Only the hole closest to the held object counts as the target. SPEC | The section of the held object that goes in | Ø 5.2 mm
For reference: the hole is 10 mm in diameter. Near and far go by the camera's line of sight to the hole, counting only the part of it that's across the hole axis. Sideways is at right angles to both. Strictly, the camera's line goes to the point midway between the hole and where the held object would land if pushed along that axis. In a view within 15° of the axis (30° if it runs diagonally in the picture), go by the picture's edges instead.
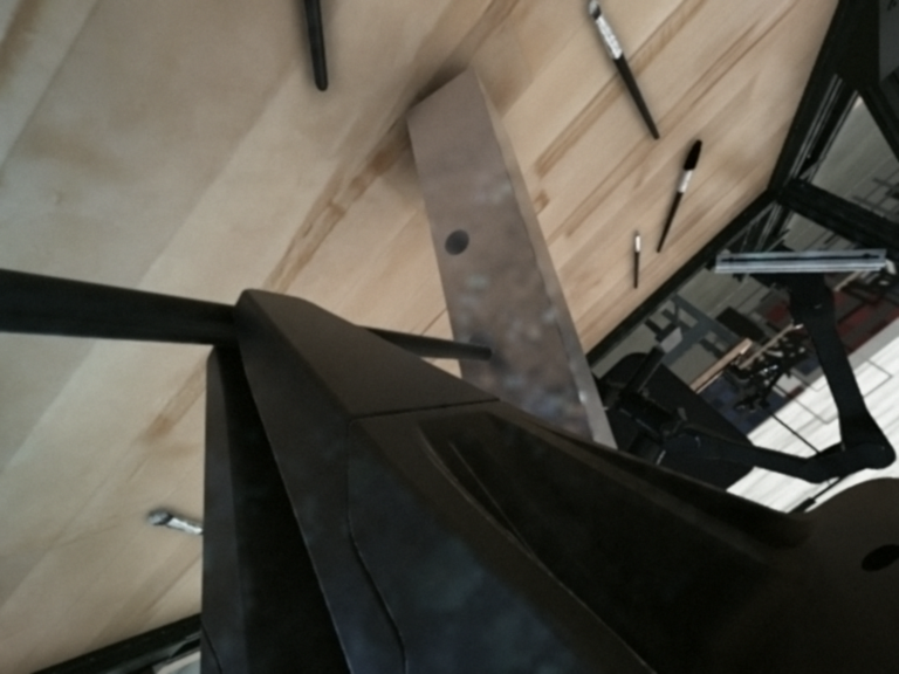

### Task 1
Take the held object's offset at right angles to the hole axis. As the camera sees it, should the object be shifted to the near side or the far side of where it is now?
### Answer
the far side
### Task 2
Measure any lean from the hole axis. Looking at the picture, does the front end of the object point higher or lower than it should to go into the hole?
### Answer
higher
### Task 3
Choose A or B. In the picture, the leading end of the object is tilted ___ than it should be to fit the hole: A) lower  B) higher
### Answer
B
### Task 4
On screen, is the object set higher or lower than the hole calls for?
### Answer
lower
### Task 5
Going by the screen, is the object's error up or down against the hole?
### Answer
The error is down on the screen.
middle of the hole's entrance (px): (481,345)
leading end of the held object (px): (488,353)
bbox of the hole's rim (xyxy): [467, 330, 496, 361]
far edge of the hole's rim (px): (469,339)
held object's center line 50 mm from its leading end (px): (373,342)
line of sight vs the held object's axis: 29°
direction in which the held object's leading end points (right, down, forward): [0.56, 0.09, 0.82]
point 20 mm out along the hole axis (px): (452,330)
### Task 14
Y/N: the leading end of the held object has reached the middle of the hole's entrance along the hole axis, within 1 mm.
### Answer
yes
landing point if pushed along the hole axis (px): (489,354)
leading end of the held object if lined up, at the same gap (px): (480,345)
